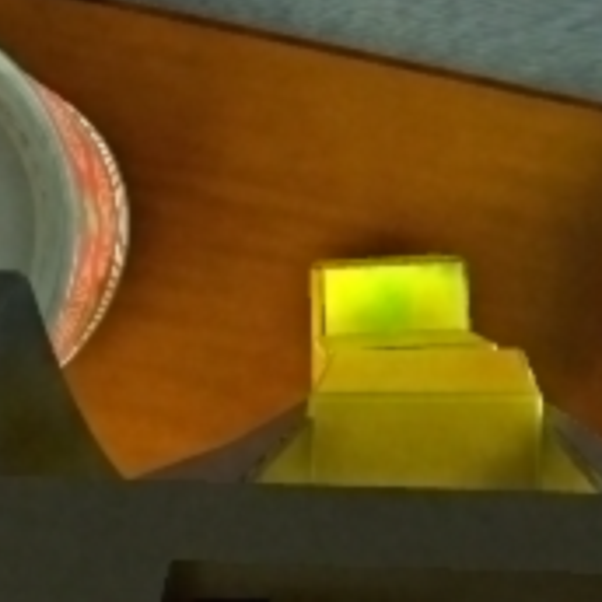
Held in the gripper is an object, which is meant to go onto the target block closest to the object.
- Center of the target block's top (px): (416, 447)
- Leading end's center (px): (428, 448)
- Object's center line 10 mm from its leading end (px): (427, 469)
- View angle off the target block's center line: 13 deg
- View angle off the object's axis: 15 deg

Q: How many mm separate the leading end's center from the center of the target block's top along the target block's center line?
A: Can't tell exactly from nearly end-on: roughly 7 to 27 mm. A side view would settle it.
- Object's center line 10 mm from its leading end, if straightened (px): (440, 462)
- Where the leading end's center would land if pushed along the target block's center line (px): (413, 431)

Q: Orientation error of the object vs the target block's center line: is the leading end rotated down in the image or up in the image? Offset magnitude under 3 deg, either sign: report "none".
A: Up

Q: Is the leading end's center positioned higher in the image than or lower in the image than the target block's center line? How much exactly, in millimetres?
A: 2.3 mm higher

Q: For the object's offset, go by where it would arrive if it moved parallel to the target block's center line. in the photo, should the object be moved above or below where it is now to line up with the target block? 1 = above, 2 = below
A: 2

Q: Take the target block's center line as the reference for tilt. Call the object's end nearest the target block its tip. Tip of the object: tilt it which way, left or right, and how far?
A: 10° to the left

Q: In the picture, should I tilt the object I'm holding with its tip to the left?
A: Yes

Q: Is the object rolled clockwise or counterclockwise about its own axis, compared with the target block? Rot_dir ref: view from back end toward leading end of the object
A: Clockwise
